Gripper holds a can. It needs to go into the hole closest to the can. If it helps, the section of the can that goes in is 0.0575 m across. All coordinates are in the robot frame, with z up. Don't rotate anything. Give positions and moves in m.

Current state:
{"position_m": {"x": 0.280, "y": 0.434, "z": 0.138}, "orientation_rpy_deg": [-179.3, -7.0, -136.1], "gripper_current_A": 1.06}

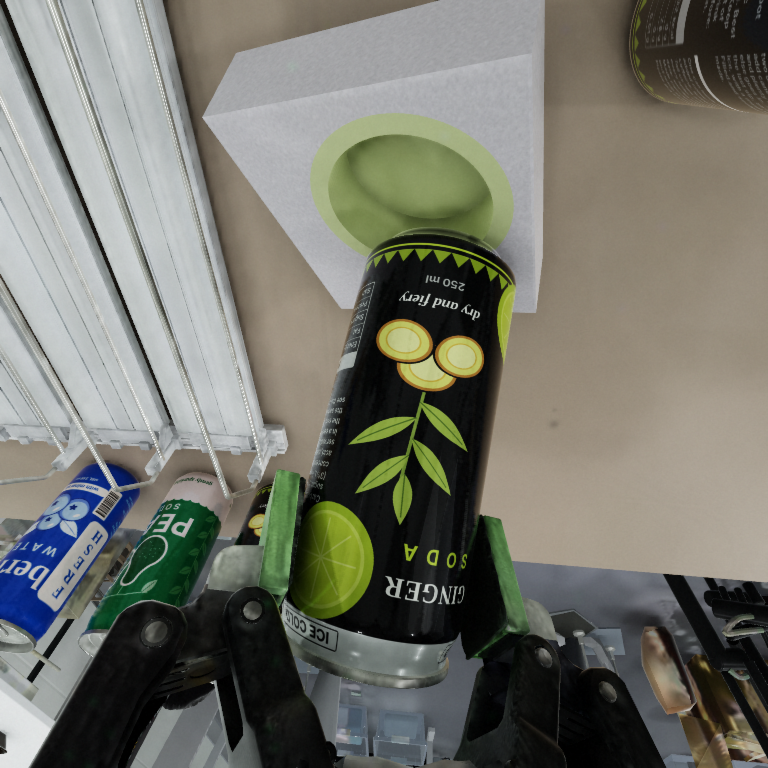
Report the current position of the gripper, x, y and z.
{"x": 0.280, "y": 0.434, "z": 0.138}

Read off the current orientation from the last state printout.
[-179.3, -7.0, -136.1]
